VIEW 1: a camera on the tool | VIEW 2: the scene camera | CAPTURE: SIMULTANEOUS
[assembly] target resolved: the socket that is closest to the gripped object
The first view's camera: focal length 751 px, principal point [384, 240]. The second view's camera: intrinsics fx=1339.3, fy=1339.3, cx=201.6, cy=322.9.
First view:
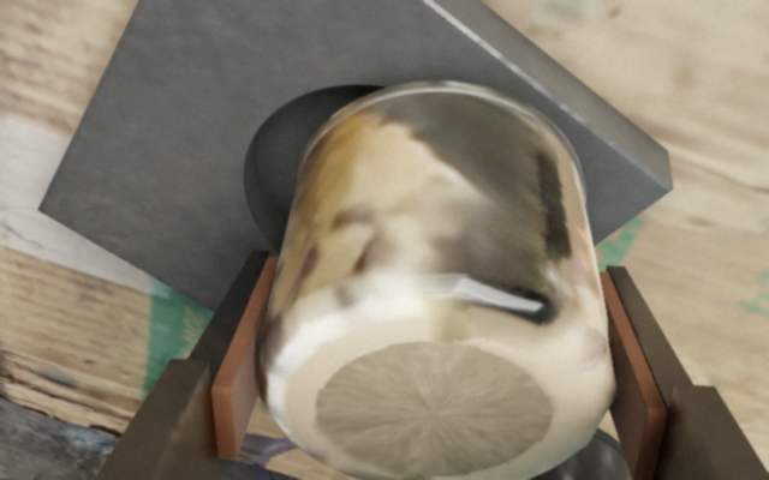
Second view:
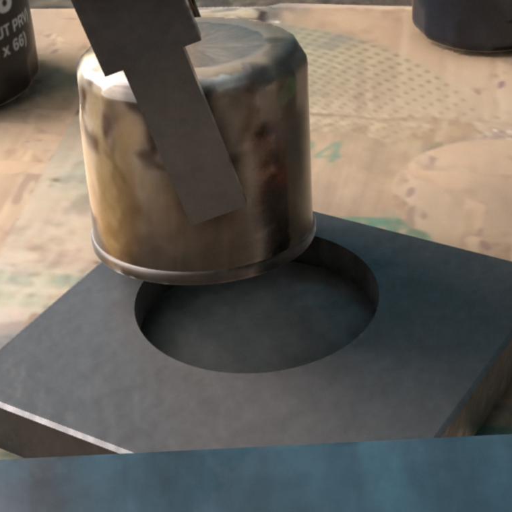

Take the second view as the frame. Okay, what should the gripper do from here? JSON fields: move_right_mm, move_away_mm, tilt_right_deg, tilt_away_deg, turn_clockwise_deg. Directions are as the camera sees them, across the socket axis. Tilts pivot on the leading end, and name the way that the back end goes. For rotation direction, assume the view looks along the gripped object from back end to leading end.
{"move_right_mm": 13.8, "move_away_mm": -17.4, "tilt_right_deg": -1, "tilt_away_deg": -7, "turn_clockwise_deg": 0}
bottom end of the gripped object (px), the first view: [437, 199]
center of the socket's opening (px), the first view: [375, 206]
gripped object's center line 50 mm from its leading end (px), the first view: [433, 370]
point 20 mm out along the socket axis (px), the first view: [359, 257]
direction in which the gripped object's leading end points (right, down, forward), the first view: [0.06, -0.69, 0.73]
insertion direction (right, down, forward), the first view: [0.19, -0.66, 0.73]
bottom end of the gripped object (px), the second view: [203, 237]
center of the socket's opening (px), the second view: [255, 296]
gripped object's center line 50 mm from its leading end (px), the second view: [191, 79]
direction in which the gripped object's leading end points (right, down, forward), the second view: [0.07, 0.87, 0.48]
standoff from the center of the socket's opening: 11 mm
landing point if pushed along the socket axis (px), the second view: [207, 268]
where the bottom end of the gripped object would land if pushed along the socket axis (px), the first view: [443, 171]
